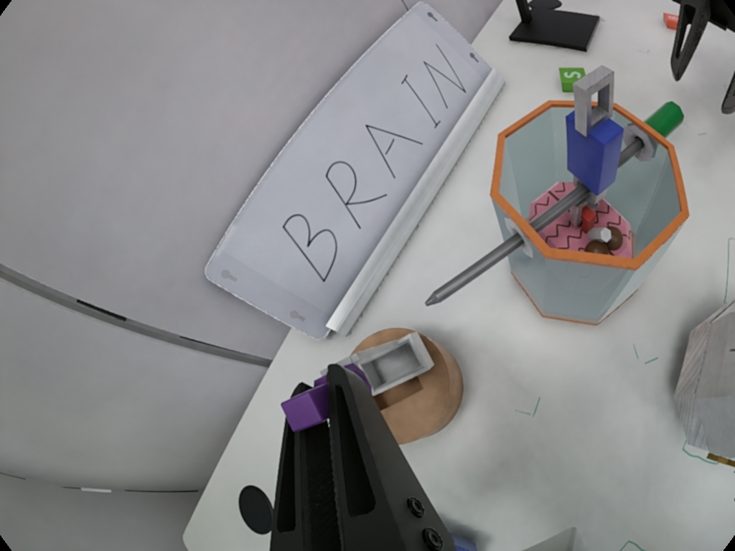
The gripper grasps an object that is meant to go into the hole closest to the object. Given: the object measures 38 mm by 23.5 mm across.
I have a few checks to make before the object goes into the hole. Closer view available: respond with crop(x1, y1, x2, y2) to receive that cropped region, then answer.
crop(240, 190, 550, 500)
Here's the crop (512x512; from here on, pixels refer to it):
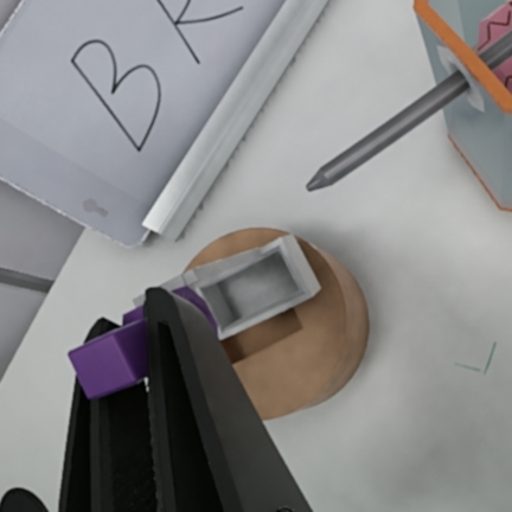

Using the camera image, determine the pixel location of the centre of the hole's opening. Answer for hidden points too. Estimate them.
[248, 323]

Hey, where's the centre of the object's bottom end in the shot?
[263, 283]

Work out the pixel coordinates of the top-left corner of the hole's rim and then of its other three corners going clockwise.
[199, 317], [277, 273], [303, 328], [220, 370]

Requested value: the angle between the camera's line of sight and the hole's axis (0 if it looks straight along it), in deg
25.9 degrees

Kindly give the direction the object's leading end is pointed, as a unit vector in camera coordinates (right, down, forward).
[0.39, 0.10, 0.92]

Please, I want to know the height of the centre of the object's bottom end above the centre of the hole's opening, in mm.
9.6 mm

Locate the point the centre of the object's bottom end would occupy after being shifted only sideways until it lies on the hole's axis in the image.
[237, 322]

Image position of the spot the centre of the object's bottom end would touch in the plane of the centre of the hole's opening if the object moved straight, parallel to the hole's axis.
[273, 286]

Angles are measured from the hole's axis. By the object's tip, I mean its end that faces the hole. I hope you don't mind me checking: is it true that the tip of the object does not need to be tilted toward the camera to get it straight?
No

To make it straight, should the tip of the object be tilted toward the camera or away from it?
The tip should be tilted 10.0° toward the camera.

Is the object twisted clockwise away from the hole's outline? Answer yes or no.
Yes

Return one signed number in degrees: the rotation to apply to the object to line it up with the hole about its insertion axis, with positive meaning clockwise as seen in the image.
-3.4

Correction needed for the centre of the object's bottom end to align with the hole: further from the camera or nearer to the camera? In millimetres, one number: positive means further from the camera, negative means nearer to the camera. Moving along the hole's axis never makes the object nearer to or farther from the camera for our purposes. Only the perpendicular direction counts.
+7.0

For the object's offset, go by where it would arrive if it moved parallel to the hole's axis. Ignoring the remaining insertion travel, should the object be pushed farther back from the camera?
Yes.

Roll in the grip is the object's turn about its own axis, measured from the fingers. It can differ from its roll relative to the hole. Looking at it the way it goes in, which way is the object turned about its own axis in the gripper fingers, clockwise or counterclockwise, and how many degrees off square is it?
5.2° clockwise

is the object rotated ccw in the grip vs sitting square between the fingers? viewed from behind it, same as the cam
no
